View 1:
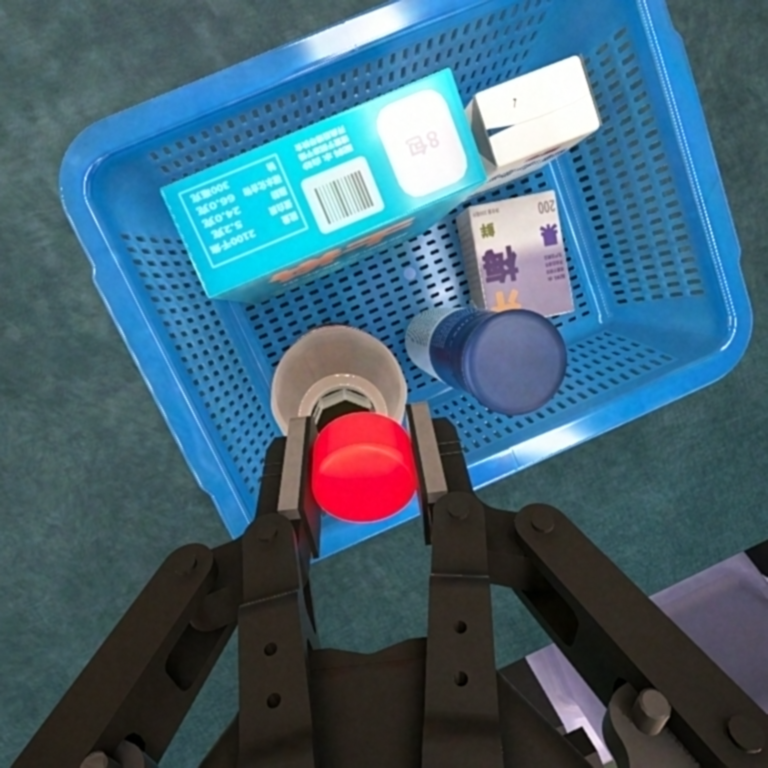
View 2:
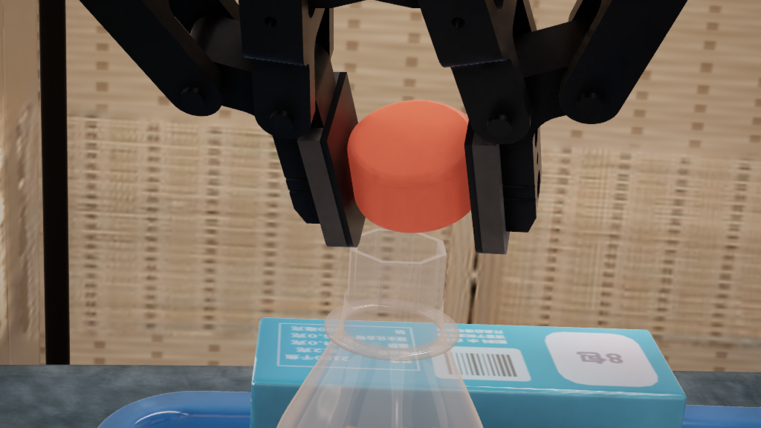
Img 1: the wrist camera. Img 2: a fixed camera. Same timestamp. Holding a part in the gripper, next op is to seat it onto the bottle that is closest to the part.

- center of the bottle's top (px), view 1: [345, 431]
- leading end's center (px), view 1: [362, 449]
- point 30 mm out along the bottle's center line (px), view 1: [350, 456]
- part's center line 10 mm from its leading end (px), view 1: [364, 472]
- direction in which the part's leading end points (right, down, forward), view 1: [-0.08, -0.55, 0.83]
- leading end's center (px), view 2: [417, 192]
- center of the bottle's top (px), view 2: [398, 245]
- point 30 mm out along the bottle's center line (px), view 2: [407, 123]
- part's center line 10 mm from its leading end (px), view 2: [414, 159]
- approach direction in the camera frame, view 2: [-0.07, 0.94, 0.33]
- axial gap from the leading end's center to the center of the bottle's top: 0.0147 m
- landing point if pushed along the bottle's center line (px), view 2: [413, 251]
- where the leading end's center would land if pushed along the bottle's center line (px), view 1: [359, 437]
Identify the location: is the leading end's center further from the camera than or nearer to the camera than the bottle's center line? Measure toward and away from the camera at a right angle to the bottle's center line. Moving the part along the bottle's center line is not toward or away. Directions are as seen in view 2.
nearer
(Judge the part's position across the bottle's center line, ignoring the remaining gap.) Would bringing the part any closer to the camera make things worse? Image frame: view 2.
Yes
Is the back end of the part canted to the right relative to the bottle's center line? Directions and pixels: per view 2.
no
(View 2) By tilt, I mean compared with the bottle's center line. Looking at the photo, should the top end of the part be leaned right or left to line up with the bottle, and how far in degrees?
Right, 8.2°
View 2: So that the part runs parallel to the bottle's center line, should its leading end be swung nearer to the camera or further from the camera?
nearer
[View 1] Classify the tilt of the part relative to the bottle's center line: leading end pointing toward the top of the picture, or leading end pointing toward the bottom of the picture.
up
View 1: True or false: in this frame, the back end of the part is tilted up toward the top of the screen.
False
